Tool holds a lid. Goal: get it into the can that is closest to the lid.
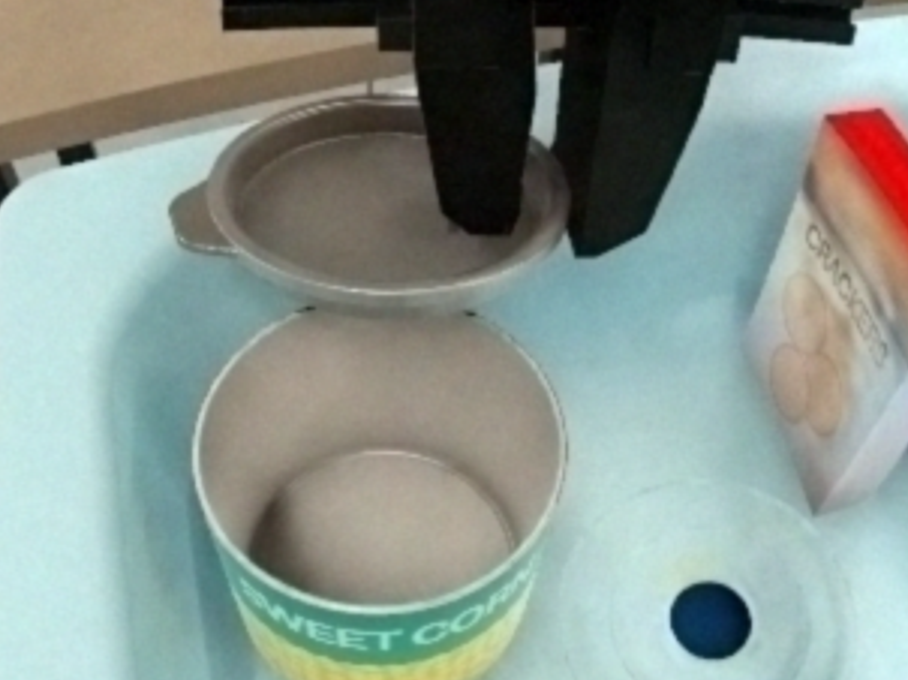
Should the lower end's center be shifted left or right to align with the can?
left
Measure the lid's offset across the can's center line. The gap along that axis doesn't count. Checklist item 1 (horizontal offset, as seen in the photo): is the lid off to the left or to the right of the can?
Right
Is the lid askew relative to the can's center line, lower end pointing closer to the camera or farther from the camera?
closer
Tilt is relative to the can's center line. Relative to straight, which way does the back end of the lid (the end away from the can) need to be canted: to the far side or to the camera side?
Camera side
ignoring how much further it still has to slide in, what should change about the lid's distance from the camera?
make it closer
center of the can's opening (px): (379, 435)
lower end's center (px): (388, 219)
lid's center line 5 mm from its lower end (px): (388, 195)
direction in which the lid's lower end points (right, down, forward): [0.09, 0.75, 0.65]
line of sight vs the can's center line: 32 degrees
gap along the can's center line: 10.2 mm
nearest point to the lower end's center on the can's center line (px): (377, 398)
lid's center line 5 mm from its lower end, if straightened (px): (387, 198)
